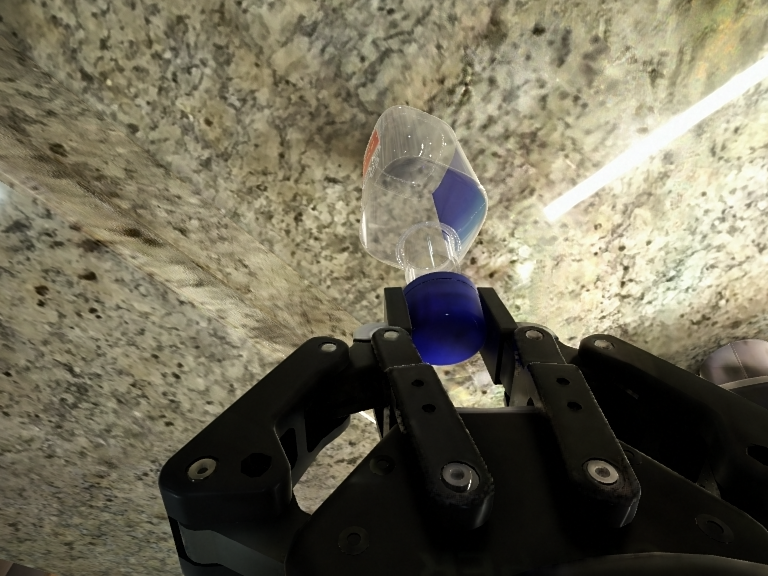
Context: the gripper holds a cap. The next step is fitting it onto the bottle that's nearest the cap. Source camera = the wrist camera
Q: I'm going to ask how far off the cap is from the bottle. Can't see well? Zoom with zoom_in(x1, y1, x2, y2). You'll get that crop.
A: zoom_in(350, 210, 520, 380)
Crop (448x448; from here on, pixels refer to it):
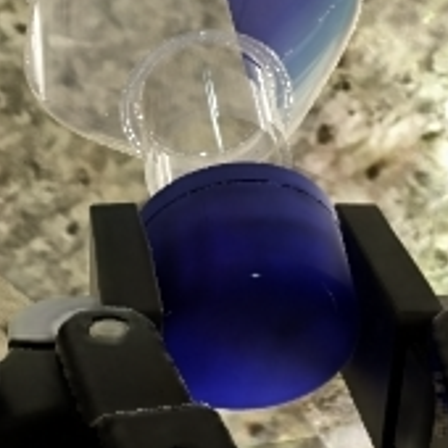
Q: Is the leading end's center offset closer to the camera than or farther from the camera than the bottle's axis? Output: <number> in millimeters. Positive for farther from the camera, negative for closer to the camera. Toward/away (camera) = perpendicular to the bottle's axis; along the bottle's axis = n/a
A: -6
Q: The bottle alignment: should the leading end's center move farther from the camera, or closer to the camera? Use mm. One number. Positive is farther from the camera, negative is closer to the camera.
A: 6
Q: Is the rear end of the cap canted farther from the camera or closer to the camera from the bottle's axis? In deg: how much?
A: 8 deg farther
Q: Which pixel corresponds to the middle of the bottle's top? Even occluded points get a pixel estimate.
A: (218, 170)
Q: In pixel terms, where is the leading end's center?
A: (232, 238)
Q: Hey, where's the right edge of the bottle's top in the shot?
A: (291, 155)
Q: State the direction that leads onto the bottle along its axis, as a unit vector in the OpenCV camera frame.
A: [-0.02, -0.59, 0.81]
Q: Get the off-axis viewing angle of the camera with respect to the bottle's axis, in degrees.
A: 35
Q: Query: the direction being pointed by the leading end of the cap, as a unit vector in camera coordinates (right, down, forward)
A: [-0.03, -0.69, 0.72]
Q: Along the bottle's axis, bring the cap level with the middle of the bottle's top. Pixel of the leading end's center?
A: (214, 143)
